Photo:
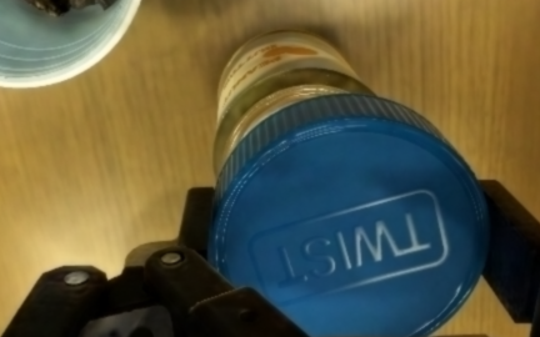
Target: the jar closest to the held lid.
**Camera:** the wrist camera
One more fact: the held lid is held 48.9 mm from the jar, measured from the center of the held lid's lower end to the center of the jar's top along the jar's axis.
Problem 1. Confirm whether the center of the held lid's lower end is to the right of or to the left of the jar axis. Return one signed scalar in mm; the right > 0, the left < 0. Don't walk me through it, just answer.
4.3
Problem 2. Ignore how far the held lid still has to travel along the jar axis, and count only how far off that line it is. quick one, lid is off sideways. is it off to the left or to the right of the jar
to the right
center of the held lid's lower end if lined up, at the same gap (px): [333, 250]
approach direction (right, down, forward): [-0.01, -0.39, 0.92]
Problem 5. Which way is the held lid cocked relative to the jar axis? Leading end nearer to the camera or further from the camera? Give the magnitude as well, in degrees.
0 degrees
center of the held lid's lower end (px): [338, 216]
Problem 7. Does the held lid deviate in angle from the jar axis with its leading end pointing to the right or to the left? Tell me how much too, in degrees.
right, 1 degree
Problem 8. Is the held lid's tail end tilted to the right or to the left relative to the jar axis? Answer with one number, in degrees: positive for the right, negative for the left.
-1
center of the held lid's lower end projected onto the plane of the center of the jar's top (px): [316, 155]
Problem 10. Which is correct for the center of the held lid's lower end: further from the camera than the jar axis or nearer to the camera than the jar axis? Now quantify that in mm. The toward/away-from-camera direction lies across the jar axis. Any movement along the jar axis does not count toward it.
nearer, 9.9 mm
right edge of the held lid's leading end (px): [464, 177]
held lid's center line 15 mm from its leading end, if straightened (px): [347, 242]
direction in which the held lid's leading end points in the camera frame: [0.01, -0.38, 0.92]
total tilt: 1 degree
